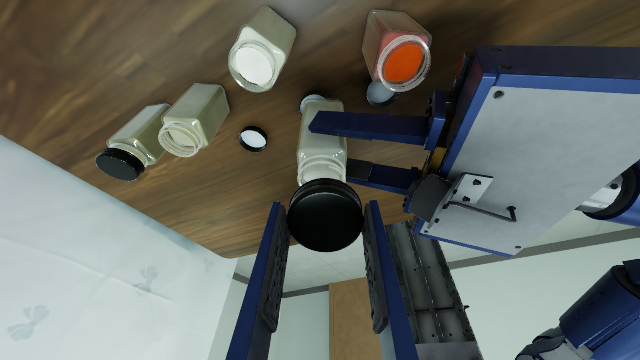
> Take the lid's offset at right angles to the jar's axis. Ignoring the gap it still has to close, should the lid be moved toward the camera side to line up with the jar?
No
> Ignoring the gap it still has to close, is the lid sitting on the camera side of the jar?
Yes
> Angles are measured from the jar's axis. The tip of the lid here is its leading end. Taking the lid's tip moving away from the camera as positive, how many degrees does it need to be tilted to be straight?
-23°
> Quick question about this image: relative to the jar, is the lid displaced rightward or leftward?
It's displaced rightward.
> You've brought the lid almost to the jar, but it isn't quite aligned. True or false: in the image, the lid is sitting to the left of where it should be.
False
